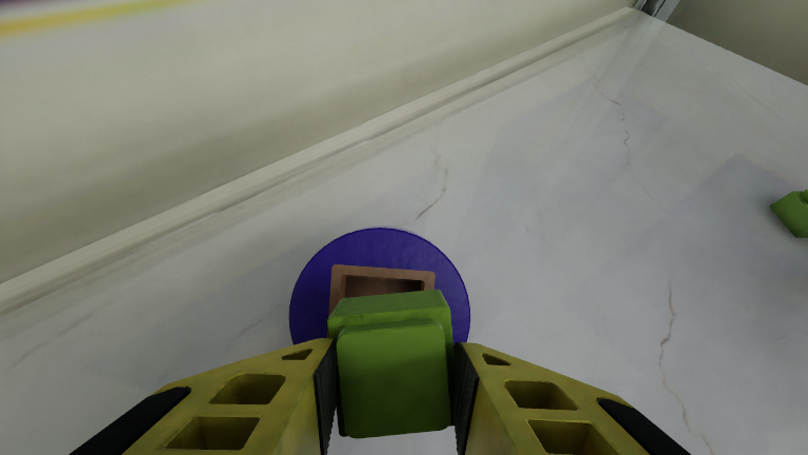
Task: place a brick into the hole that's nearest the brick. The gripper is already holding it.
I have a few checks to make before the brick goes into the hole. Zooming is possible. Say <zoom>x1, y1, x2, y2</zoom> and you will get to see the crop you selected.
<zoom>290, 210, 490, 410</zoom>
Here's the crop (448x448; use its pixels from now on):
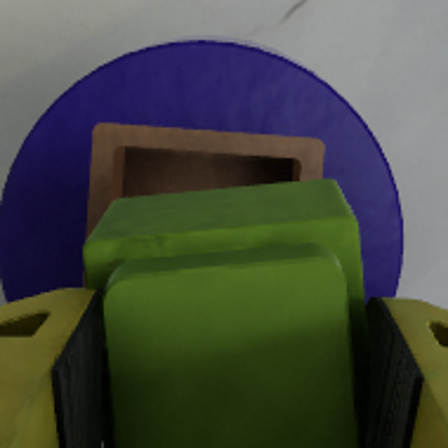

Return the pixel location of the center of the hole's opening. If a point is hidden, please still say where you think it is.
(201, 244)

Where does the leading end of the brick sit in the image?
(234, 299)

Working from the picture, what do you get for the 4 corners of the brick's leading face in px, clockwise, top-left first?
(110, 198), (337, 177), (356, 397), (132, 419)

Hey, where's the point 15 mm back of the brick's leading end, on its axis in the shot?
(233, 348)

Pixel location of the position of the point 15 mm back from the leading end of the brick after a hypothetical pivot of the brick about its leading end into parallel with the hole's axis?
(234, 349)

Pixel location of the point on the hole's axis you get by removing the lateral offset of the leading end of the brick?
(192, 311)

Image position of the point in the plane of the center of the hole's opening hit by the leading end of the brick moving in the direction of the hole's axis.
(234, 234)

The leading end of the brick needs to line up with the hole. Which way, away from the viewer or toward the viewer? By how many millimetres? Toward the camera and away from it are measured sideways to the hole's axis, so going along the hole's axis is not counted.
2.2 mm away

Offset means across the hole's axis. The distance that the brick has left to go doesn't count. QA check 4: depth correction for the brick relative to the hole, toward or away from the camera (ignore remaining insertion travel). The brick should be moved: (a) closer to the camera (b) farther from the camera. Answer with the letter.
b

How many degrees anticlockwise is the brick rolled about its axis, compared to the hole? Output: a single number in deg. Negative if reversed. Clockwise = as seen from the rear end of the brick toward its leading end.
10

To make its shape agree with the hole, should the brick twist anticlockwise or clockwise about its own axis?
Clockwise

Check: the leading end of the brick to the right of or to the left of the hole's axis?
Right

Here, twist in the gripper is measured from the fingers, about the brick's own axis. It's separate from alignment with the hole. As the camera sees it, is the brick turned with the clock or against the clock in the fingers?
against

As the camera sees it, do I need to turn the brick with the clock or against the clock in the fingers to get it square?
with
